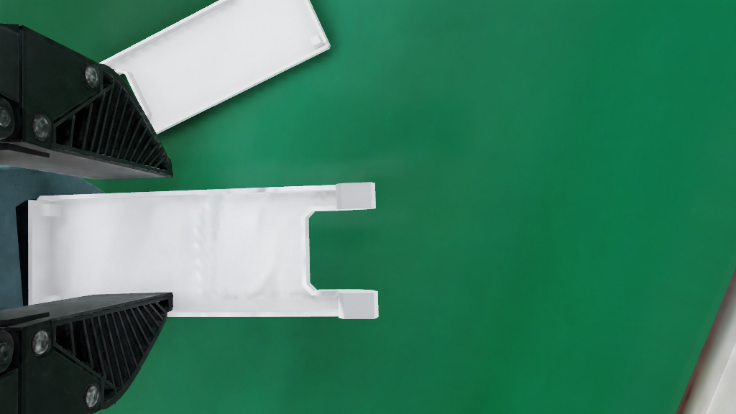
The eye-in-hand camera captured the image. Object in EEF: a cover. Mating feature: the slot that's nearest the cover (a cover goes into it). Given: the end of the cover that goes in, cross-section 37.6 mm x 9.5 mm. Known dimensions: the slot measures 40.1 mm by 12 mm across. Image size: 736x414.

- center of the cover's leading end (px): [38, 256]
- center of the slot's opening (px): [33, 264]
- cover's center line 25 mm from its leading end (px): [112, 254]
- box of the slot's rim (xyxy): [16, 198, 48, 328]
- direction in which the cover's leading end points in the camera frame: [-0.99, 0.03, 0.16]

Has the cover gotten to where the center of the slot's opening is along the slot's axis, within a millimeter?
yes
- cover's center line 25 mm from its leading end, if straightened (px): [115, 256]
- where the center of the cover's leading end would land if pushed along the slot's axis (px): [36, 256]

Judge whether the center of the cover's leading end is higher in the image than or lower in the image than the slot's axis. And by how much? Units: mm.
higher, 2.5 mm

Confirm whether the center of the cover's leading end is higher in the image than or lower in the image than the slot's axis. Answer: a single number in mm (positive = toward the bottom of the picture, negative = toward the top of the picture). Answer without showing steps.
-2.5

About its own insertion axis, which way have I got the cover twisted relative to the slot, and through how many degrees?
Clockwise, through 8 degrees.

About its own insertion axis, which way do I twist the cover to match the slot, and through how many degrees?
Counterclockwise, through 8 degrees.

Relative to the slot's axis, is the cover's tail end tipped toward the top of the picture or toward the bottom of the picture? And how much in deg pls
up, 1°

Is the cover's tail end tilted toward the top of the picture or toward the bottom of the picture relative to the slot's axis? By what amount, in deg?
up, 1°

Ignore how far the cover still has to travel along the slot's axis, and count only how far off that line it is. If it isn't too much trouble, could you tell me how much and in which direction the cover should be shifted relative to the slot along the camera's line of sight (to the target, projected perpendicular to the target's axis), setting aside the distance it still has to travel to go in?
1.6 mm toward the camera

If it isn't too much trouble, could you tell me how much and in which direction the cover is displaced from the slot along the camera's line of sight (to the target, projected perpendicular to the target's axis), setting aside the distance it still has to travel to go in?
1.6 mm away from the camera

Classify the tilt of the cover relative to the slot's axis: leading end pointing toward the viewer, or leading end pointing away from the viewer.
away

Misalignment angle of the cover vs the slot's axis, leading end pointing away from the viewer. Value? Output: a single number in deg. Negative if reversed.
3
